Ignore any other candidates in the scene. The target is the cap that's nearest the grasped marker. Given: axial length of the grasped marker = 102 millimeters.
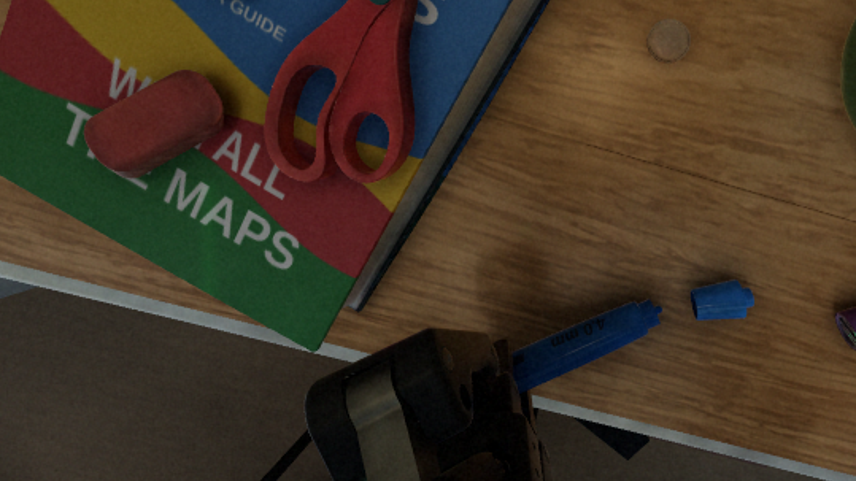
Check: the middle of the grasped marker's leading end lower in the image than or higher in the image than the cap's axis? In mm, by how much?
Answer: 0 mm
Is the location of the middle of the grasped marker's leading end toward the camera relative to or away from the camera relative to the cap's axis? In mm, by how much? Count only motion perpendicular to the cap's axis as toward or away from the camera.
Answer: Can't tell exactly from this view: probably between 5 mm toward and 16 mm away. I'd look again from closer, or from another side.
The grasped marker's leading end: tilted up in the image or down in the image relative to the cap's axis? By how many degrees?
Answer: Up, 15 degrees
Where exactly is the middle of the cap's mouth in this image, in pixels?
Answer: [693, 304]
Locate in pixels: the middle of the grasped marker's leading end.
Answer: [661, 307]
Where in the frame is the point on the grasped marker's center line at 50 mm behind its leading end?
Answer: [564, 351]
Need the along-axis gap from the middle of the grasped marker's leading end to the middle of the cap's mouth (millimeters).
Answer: 15 mm
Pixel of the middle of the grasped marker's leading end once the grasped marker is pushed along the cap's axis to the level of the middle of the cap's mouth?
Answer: [694, 303]
